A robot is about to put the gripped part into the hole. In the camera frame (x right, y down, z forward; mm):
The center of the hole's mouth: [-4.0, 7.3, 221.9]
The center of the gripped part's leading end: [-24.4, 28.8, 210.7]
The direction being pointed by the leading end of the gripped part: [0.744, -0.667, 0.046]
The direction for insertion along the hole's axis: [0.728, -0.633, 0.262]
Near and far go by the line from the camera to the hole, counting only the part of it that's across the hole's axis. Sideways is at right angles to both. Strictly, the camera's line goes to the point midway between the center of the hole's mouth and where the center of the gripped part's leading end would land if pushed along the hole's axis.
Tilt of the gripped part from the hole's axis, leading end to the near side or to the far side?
near side
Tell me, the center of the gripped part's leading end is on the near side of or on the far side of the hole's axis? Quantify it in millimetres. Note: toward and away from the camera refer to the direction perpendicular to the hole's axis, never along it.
near side, 3.0 mm
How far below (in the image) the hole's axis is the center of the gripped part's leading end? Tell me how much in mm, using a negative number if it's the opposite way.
2.8
